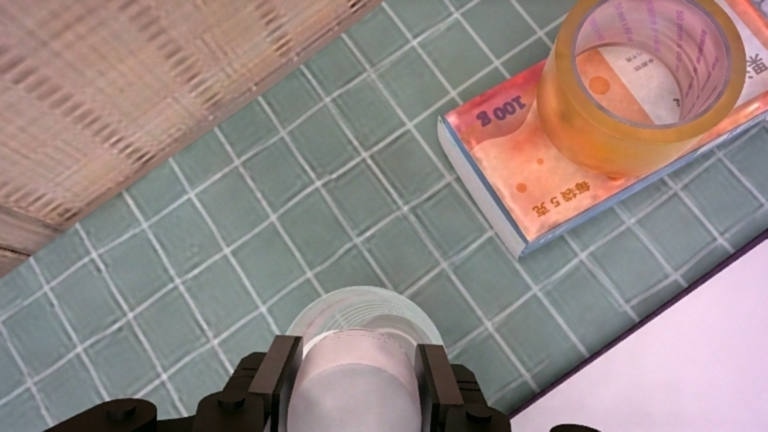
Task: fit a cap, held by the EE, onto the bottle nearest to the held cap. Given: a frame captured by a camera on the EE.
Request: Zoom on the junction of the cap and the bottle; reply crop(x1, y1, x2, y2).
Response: crop(250, 182, 500, 432)
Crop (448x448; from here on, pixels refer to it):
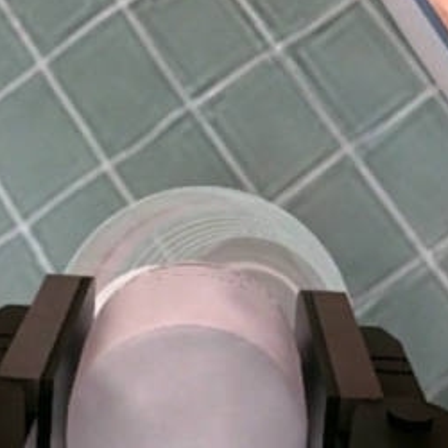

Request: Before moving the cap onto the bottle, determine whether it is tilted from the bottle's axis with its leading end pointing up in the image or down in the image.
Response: up

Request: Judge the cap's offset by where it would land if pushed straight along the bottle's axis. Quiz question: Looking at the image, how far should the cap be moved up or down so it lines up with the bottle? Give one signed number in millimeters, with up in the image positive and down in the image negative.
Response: +1.0 mm

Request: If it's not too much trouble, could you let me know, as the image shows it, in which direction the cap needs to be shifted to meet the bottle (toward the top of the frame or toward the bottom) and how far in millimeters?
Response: Toward the top of the frame, 1.0 mm

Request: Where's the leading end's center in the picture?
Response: [191, 360]

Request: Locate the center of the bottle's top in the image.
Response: [160, 351]

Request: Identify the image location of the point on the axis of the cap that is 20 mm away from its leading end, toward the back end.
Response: [186, 433]

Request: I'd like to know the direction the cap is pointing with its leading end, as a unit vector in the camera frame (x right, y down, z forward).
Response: [-0.02, -0.18, 0.98]

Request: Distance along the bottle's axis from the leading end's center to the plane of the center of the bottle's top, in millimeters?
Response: Unclear from nearly end-on: probably 0 to 14 mm. A side view would settle it.

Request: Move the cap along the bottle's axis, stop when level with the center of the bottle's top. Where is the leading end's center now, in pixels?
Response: [196, 358]
